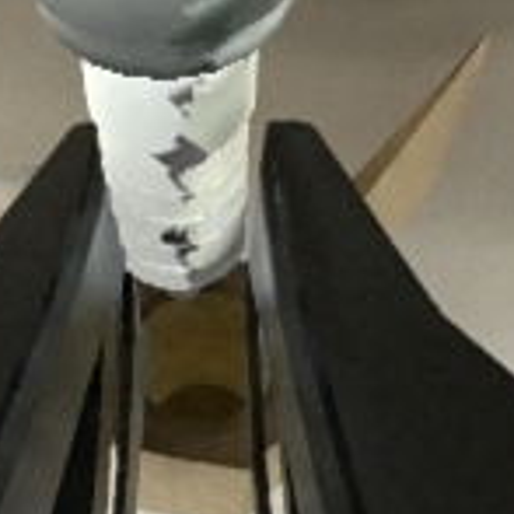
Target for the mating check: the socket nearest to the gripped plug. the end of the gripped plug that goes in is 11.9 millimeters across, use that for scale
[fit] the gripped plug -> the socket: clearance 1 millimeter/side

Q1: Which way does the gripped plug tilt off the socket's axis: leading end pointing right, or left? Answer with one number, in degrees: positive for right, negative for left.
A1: 0
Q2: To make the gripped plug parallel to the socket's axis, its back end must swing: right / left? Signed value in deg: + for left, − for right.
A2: 0
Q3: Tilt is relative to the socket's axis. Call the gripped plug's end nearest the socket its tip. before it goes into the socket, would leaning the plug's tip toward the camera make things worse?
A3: yes
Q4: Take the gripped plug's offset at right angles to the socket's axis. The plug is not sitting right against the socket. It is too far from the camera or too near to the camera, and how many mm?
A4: Too far from the camera, by 2.6 mm.
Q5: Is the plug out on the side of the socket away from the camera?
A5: Yes
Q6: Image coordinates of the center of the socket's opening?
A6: (204, 355)
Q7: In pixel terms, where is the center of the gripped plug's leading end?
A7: (182, 284)
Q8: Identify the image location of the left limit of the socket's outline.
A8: (132, 357)
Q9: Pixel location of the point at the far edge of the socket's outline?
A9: (201, 291)
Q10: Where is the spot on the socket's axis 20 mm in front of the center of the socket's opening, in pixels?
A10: (203, 292)
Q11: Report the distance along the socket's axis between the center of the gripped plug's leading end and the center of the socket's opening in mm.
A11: 14.9 mm
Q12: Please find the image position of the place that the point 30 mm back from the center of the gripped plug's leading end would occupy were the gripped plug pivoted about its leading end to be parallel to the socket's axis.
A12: (174, 135)
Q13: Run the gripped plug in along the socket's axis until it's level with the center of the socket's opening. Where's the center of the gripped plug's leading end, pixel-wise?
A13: (185, 332)
